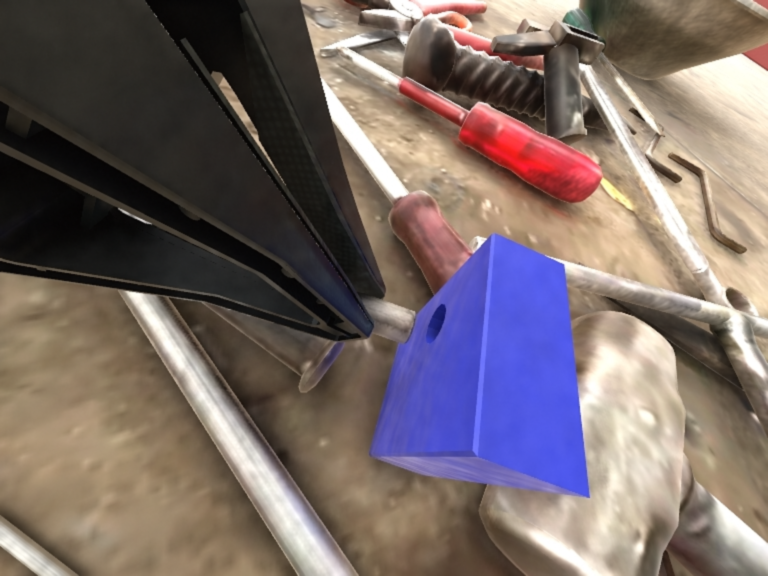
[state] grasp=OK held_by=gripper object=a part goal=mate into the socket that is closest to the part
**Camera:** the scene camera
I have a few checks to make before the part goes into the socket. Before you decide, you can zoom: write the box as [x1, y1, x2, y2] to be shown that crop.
[360, 290, 490, 420]
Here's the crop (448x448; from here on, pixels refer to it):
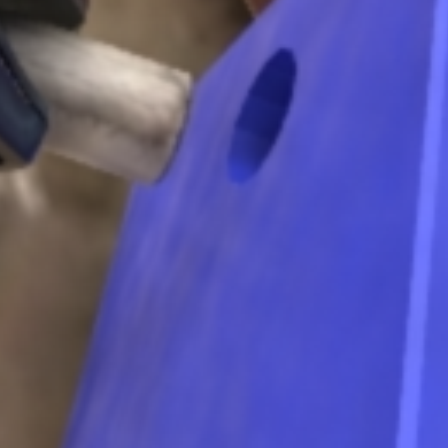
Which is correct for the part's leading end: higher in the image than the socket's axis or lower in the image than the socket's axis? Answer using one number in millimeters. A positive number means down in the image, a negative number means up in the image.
3.8
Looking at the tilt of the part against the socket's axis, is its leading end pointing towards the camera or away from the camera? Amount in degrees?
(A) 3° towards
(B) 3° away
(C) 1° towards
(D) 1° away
A
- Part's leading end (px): (174, 131)
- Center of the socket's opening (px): (260, 115)
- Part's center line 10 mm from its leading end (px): (61, 90)
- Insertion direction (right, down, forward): [0.92, 0.38, 0.10]
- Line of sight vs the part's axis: 79°
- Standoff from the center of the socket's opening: 5.3 mm
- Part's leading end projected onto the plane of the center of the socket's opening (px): (233, 155)
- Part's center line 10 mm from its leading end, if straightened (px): (63, 86)
